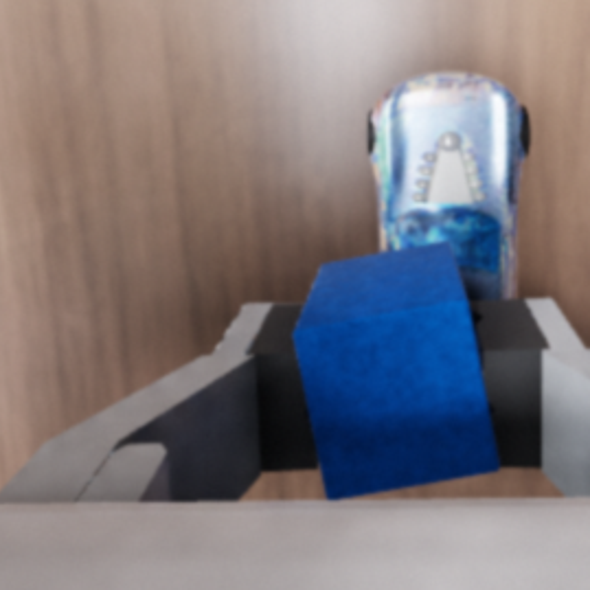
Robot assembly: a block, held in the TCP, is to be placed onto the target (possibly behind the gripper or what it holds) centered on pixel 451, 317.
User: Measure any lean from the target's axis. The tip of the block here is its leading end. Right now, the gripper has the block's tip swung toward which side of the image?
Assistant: Left

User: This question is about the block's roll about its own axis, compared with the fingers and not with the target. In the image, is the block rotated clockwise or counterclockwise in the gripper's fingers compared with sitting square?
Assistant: counterclockwise

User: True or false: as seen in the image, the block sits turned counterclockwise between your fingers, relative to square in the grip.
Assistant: True

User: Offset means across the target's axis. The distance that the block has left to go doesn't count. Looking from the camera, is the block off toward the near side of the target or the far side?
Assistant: Near side

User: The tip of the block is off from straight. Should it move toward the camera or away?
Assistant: toward

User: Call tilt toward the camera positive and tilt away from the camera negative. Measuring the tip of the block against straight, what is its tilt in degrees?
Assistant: -4°

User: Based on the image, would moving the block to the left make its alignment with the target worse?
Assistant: Yes
